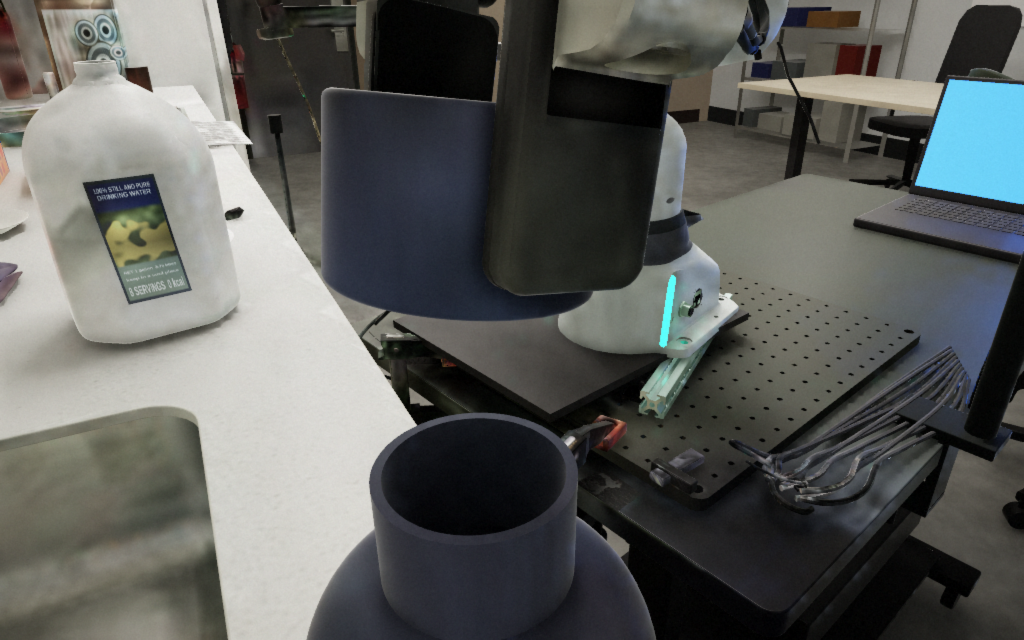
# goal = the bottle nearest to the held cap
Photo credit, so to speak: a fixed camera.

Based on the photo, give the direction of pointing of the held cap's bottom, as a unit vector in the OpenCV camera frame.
[-0.09, 0.95, 0.31]

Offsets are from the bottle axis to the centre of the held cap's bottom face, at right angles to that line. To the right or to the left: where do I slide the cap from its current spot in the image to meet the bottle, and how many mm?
To the right, 1.0 mm

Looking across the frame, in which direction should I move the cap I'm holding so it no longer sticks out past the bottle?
To the right.

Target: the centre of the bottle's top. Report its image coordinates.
(474, 469)

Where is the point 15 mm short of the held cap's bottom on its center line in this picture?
(465, 185)

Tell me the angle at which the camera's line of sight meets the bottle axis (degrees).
52

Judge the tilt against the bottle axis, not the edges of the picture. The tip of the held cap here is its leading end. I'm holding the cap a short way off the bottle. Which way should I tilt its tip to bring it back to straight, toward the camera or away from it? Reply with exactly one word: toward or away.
away

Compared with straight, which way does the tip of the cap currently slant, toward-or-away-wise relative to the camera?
Toward the camera

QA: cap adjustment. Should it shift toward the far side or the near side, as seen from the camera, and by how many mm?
Near side, 3.6 mm

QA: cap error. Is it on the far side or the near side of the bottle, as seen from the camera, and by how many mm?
Far side, 3.6 mm

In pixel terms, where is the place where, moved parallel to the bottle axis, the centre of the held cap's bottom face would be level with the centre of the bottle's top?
(467, 457)

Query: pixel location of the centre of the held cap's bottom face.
(459, 281)

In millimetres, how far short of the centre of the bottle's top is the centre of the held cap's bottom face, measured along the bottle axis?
34.2 mm

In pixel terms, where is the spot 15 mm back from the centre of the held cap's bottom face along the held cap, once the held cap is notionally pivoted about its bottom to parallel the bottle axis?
(455, 187)

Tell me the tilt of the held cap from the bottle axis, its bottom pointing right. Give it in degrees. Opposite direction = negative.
-6

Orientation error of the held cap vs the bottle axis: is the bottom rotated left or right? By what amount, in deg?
6° left

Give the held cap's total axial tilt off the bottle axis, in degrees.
9

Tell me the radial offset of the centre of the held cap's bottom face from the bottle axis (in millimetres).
3.7
